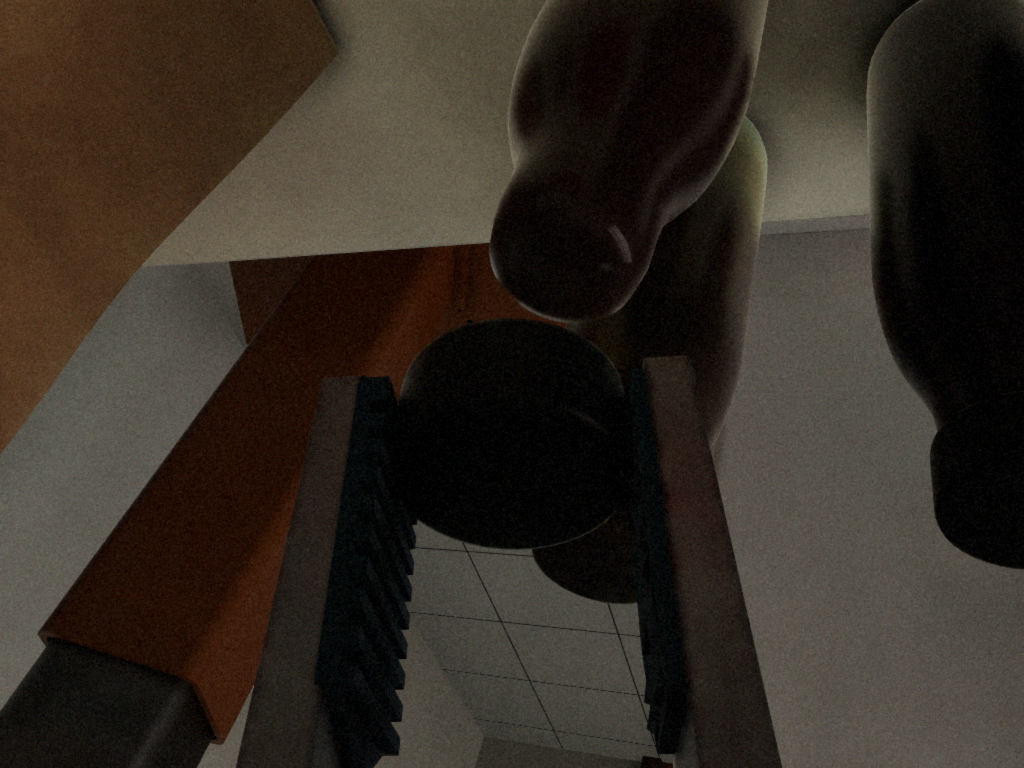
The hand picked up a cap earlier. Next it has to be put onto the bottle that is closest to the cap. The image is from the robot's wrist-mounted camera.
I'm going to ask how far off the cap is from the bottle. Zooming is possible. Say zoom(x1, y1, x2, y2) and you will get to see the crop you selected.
zoom(370, 90, 850, 570)
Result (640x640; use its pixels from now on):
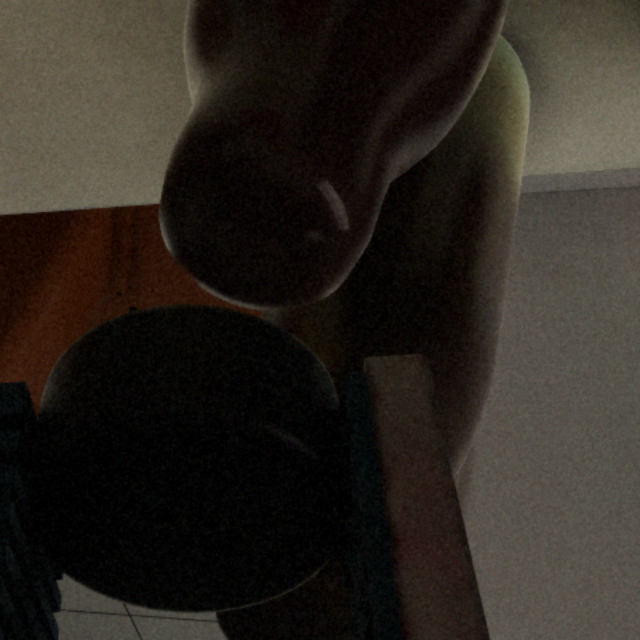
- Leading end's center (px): (190, 414)
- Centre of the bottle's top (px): (252, 242)
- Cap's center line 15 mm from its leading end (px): (185, 525)
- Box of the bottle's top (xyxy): [168, 168, 338, 311]
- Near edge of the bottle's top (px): (278, 174)
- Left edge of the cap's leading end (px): (44, 383)
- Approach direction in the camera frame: [0.27, -0.68, 0.68]
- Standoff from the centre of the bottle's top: 26.9 mm
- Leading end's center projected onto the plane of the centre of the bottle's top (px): (250, 260)
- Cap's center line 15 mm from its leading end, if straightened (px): (149, 521)

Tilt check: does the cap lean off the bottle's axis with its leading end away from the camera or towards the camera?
Away

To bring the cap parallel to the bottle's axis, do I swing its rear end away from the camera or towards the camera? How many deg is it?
Away, 4.0°

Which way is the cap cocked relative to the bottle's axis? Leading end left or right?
Left

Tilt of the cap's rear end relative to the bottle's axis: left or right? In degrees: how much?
Right, 13.3°

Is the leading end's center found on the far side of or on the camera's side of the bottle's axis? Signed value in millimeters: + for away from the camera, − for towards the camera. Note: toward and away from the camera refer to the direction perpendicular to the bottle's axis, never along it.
2.7

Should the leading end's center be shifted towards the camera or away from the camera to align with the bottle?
Towards
